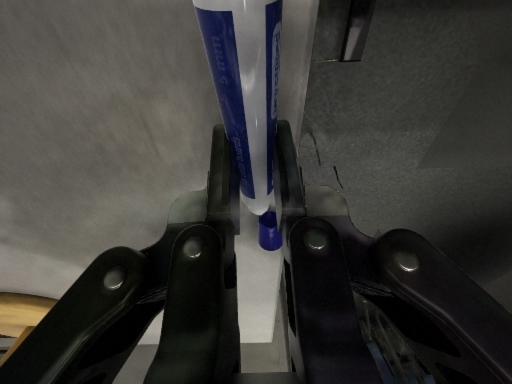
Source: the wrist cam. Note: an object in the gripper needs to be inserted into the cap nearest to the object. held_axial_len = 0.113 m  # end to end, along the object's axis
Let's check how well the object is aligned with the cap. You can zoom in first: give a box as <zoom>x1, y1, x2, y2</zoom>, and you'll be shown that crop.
<zoom>210, 170, 310, 270</zoom>
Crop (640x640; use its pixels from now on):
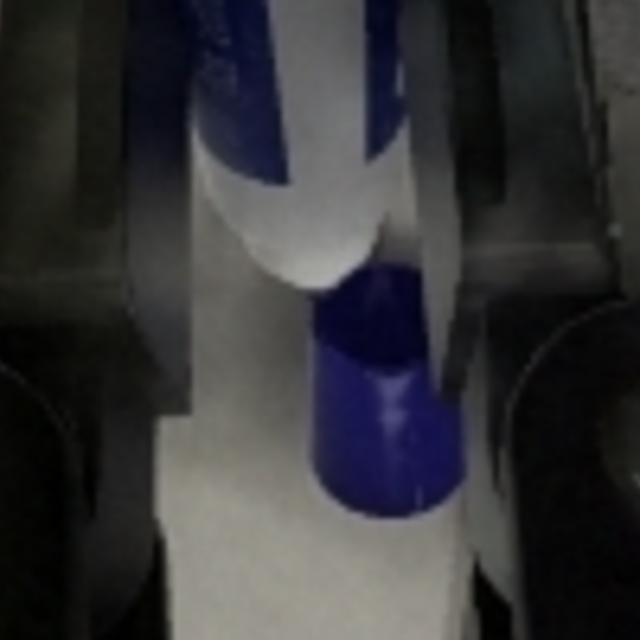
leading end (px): (319,289)
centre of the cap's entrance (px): (385,314)
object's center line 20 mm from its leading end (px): (310,189)
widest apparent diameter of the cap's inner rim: 130 px
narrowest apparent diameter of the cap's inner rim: 96 px
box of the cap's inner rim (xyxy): [320, 268, 450, 365]
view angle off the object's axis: 26°
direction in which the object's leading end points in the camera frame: [0.06, 0.54, 0.84]
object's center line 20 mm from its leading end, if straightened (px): (307,136)
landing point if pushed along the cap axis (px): (321,319)

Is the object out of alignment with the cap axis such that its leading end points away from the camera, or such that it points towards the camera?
away

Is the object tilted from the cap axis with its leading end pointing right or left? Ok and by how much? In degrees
0°

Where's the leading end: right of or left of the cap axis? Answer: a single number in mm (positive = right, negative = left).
-7

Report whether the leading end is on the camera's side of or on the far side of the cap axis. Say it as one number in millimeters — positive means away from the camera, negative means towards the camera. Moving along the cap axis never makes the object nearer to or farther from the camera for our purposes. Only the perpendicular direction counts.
0

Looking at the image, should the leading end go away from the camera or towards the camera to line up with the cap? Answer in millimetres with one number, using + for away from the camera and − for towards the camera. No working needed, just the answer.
0
